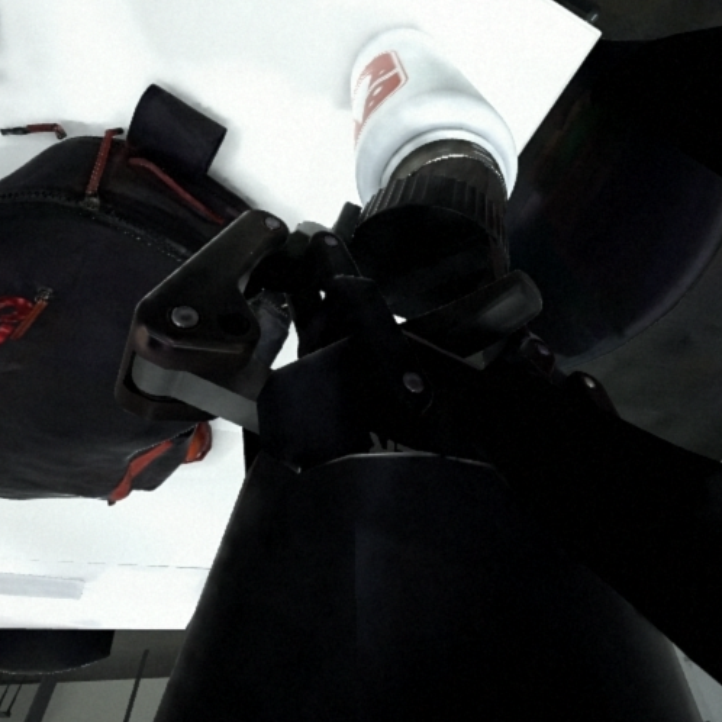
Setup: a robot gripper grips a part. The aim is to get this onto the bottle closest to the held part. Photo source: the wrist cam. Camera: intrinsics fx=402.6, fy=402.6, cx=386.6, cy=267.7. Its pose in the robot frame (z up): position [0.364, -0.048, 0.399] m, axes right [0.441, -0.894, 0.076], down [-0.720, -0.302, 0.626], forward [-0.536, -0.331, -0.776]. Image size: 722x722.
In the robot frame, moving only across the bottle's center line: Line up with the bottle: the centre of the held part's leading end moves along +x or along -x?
+x
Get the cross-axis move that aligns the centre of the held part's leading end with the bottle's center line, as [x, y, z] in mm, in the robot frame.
[9.9, -8.1, 0.0]
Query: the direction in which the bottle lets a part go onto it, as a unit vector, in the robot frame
[0.00, 0.00, -1.00]
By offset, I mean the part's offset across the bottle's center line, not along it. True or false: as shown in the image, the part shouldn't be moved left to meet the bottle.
True
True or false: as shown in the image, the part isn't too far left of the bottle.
False
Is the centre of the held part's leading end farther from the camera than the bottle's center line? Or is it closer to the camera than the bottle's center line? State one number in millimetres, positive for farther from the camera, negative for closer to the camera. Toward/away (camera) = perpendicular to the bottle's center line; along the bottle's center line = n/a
1
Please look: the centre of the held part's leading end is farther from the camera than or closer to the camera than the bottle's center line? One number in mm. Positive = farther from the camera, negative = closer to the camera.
1
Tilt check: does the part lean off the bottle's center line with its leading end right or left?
right
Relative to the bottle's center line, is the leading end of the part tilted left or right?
right
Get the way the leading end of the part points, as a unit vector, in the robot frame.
[0.19, -0.20, -0.96]
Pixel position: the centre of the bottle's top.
(449, 210)
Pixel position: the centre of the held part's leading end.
(430, 238)
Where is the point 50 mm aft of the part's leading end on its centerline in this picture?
(415, 321)
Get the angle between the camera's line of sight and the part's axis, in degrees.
39°
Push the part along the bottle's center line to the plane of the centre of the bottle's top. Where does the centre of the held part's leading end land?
(425, 220)
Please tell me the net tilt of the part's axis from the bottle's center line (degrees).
16°
